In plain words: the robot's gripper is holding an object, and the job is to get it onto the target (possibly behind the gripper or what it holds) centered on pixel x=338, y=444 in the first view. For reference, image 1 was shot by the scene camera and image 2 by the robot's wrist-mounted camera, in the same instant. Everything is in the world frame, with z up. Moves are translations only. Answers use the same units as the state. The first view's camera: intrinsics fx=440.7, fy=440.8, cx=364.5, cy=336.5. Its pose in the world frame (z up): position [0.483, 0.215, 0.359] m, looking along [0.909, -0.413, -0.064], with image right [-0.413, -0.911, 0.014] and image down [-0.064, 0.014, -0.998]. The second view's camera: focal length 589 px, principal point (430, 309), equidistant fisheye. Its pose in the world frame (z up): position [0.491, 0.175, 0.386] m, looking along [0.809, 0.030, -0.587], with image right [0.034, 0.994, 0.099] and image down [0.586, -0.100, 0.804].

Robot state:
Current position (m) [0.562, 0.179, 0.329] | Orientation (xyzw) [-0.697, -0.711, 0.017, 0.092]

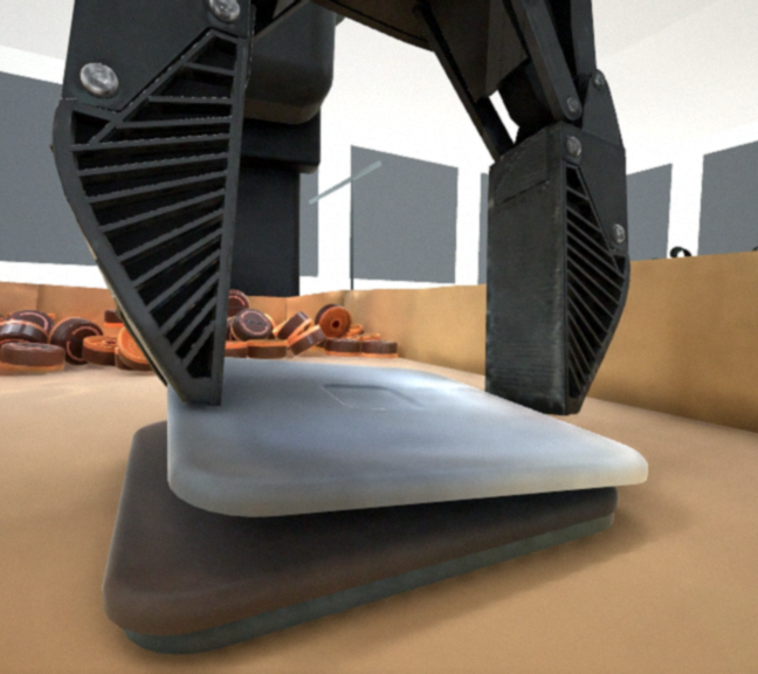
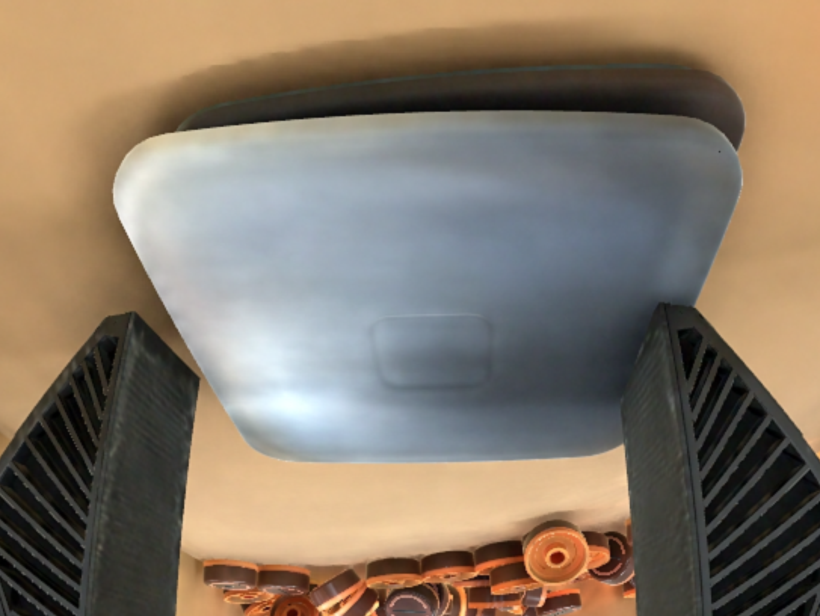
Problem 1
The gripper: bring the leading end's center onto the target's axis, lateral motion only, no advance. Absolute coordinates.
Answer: [0.562, 0.185, 0.329]
